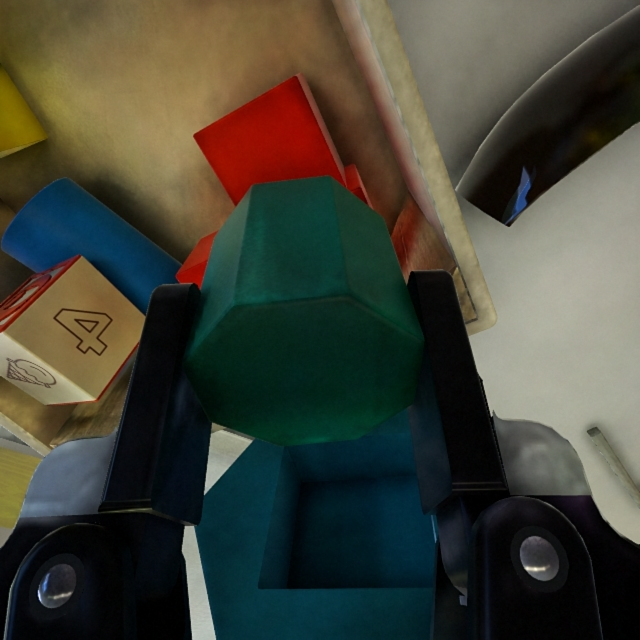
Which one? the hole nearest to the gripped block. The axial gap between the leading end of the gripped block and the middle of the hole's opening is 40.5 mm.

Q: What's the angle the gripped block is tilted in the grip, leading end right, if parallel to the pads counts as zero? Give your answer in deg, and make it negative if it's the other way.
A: 3.7
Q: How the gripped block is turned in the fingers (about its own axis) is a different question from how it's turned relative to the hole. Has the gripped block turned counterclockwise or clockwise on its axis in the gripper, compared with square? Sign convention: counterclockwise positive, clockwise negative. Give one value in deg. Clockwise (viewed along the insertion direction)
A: 1.5
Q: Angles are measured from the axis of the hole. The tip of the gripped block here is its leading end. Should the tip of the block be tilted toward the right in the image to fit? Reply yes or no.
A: yes
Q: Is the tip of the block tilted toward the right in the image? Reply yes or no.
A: no
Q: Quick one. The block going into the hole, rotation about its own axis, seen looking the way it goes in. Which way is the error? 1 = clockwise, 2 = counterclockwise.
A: 2
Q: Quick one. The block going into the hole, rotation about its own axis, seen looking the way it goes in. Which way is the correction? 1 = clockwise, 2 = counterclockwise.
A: 1
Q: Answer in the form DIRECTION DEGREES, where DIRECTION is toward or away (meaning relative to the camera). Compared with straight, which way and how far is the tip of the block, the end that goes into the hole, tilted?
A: away 11.7
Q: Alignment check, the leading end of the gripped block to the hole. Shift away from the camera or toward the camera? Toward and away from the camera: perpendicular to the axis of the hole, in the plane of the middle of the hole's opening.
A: Toward
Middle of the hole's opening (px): [348, 500]
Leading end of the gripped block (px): [314, 370]
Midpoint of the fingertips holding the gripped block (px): [303, 297]
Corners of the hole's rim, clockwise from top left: [284, 442], [419, 431], [443, 587], [257, 589]
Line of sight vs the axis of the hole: 33.6°
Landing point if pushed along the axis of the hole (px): [345, 474]
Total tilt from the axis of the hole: 12.5°
